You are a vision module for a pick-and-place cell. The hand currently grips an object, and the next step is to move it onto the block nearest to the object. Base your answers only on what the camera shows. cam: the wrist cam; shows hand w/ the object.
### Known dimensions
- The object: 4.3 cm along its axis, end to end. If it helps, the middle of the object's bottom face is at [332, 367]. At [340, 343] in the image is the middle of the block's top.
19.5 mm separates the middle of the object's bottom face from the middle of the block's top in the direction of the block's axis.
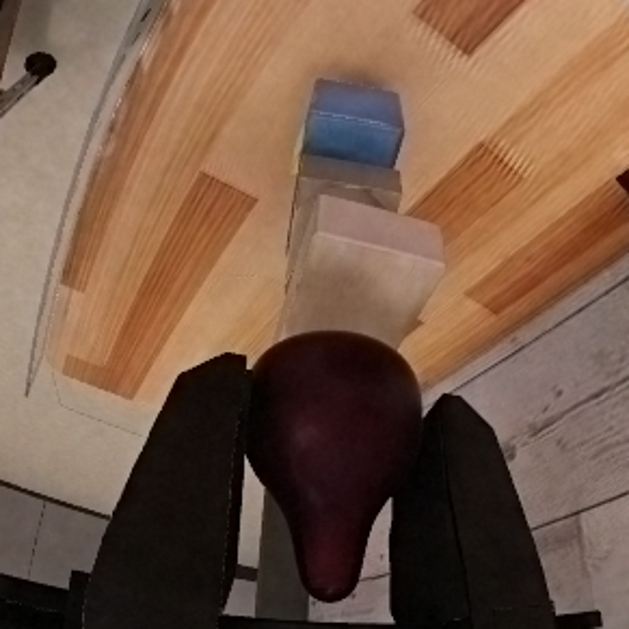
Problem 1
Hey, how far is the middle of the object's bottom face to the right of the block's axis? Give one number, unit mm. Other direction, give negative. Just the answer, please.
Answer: -1.6
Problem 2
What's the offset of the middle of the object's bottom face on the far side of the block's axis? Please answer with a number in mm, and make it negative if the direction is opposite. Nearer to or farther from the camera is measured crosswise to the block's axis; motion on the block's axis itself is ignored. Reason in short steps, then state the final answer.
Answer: Leading end at [332, 367], block at [340, 343]
Gap along the axis ≈ 19.5 mm
Pushed straight on, it lands at [336, 292]
Its miss has a component of 50.7 px to the near side
Scale that way ≈ 2.88 px/mm
Offset = 50.7 / 2.88 = 17.6 mm
Answer: -17.6
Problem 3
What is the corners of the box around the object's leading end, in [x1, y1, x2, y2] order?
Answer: [263, 322, 402, 402]
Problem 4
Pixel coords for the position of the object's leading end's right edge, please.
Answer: [401, 368]
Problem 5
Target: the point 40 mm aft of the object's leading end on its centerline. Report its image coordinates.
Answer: [329, 581]
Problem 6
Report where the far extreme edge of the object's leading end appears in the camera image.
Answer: [331, 402]
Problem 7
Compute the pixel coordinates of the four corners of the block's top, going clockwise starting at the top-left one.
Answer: [313, 234], [450, 269], [358, 414], [262, 398]
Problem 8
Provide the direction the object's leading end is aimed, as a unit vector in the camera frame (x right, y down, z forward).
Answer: [-0.01, -0.83, 0.56]
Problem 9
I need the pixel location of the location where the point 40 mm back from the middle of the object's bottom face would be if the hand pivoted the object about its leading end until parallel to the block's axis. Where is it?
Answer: [325, 580]
